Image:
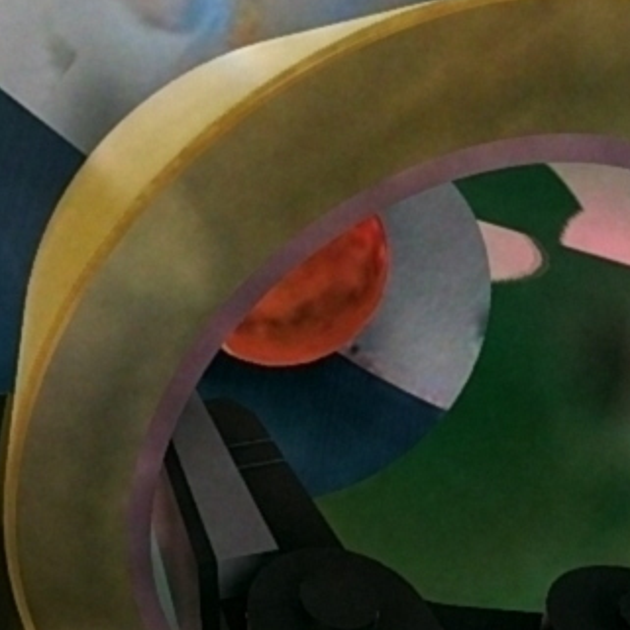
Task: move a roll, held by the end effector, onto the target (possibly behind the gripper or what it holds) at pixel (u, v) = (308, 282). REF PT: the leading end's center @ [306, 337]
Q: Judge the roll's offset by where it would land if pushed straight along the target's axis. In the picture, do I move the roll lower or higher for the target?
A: Move it higher in the picture.
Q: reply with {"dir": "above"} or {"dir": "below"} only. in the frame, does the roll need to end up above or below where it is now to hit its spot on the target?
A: {"dir": "above"}
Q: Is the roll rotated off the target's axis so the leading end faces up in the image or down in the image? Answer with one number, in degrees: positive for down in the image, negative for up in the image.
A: -5
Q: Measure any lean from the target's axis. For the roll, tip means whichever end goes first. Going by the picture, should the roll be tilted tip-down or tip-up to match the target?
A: tip-down
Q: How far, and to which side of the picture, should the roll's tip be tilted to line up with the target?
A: 7° to the right
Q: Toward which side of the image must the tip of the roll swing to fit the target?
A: Right
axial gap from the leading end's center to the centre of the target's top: 8.8 mm
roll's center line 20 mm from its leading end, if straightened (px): [344, 377]
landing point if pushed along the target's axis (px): [293, 324]
